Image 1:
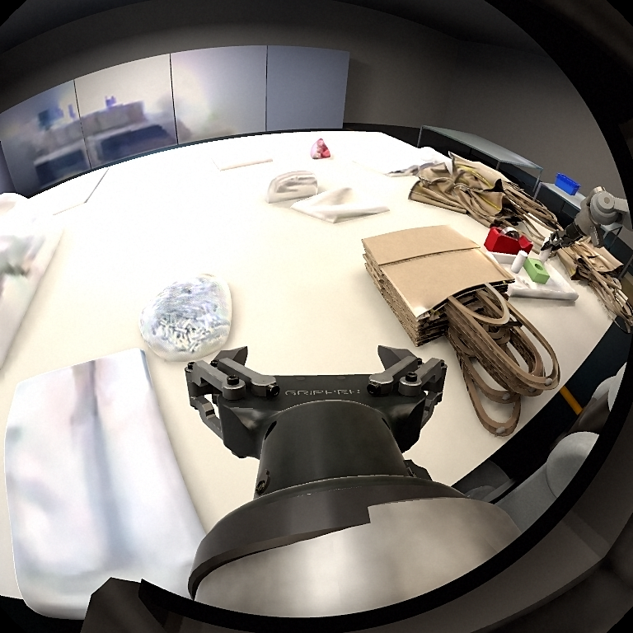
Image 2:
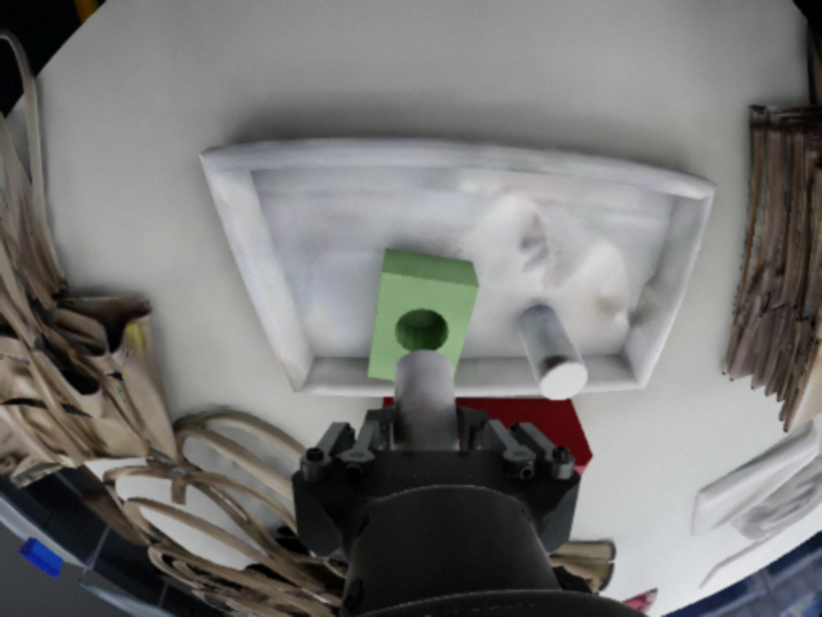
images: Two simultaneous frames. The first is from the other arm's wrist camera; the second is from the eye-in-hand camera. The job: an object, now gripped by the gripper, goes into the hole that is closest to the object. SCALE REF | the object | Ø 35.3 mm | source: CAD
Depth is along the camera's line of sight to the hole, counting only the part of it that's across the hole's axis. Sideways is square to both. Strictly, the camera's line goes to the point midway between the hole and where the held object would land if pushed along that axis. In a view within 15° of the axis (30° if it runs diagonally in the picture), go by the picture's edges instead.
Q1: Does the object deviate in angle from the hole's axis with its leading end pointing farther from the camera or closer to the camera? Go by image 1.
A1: closer

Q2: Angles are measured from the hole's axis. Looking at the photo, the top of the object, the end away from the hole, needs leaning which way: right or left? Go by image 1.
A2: right

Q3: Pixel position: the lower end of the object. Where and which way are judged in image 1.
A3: (542, 259)

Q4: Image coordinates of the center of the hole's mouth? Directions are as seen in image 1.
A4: (538, 267)

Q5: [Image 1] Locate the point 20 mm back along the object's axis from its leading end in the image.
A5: (544, 254)

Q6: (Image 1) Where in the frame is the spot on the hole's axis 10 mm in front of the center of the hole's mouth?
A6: (540, 264)

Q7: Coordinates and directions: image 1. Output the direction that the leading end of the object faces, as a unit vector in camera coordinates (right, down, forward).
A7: [-0.04, 0.79, 0.61]

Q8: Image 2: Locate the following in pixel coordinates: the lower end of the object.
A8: (423, 366)

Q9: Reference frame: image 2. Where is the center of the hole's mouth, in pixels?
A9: (421, 332)

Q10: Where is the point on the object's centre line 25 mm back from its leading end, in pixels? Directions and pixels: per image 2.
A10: (424, 398)

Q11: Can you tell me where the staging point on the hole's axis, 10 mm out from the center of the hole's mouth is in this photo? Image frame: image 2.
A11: (421, 340)

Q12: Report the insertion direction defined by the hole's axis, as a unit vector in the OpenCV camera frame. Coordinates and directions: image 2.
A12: [0.01, -0.52, 0.86]

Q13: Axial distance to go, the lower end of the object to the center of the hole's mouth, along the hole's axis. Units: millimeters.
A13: 34.8 mm

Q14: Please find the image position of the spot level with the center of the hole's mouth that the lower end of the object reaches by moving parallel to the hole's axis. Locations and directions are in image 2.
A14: (422, 335)

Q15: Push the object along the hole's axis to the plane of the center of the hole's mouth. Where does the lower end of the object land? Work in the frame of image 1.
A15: (538, 266)

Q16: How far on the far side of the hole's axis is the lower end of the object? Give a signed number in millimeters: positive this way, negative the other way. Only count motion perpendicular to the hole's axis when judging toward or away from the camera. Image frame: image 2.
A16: 2.5

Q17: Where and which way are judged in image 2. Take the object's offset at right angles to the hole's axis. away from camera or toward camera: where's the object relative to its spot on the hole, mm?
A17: away from camera, 2.5 mm
